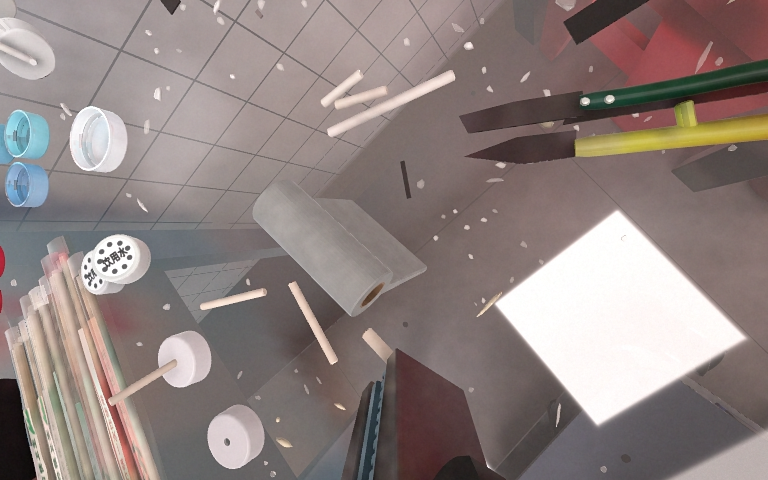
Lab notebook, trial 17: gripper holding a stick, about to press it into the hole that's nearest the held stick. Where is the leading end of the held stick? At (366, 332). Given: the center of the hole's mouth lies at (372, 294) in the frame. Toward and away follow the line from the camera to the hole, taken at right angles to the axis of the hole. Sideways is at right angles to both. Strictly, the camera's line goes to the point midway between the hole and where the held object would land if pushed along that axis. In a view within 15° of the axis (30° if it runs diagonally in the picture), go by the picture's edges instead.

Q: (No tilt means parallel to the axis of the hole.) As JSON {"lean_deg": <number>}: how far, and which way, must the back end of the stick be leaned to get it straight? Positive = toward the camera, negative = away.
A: {"lean_deg": -8}
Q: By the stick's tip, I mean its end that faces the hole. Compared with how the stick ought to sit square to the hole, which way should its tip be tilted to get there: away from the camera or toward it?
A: Toward it
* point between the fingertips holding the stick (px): (412, 398)
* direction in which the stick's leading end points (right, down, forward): [-0.68, -0.61, 0.42]
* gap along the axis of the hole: 7 mm
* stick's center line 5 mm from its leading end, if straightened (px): (377, 343)
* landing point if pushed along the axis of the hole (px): (352, 318)
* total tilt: 8°
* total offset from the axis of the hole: 10 mm
